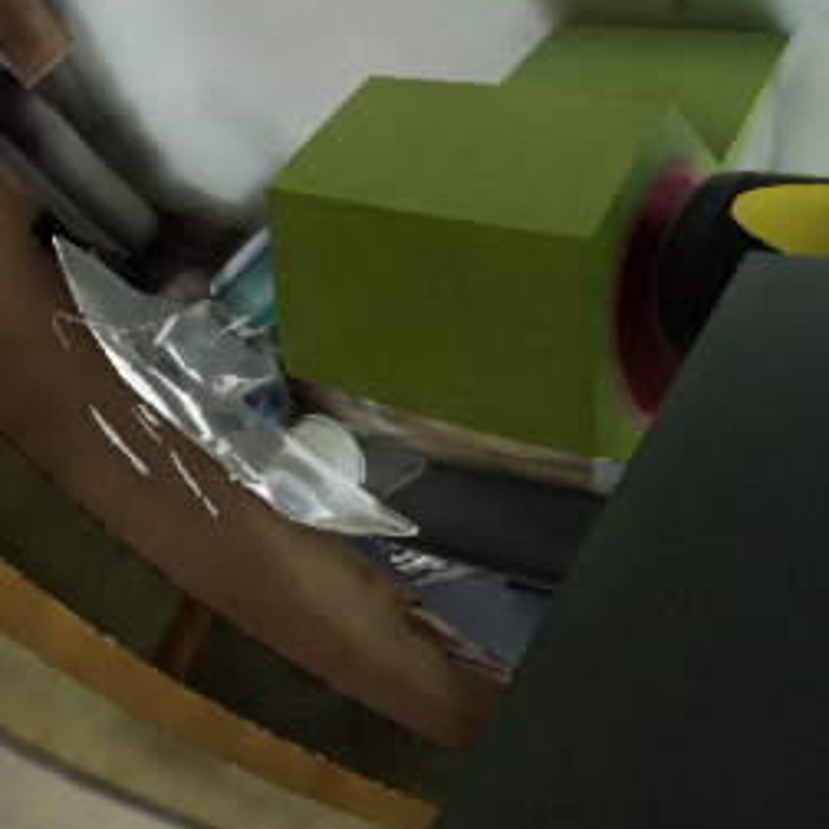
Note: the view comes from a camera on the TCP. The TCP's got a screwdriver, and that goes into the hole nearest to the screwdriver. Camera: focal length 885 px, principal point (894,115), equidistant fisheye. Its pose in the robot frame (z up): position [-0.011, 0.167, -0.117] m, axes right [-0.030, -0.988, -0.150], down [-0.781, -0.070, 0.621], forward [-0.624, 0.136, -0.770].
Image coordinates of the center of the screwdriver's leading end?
(675,261)
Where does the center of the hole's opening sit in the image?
(669,296)
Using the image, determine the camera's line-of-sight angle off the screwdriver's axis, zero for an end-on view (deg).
69 deg
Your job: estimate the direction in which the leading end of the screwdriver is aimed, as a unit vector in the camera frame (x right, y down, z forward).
[-0.97, -0.19, 0.15]
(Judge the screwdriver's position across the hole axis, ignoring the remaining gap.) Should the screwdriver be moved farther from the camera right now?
Yes
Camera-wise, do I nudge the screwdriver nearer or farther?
farther
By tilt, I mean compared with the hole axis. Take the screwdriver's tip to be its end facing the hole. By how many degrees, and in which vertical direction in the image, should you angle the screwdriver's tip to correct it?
7° down
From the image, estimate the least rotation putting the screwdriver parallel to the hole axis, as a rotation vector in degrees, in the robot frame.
[5, 0, 5]
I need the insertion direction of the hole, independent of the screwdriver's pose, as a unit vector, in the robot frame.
[0.00, 1.00, 0.00]
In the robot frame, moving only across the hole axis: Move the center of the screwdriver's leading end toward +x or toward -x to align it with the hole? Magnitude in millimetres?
-x, 5.4 mm
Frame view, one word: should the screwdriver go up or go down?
down
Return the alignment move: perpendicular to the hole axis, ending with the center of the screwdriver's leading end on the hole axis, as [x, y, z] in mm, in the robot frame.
[-5.4, 0.0, 1.0]
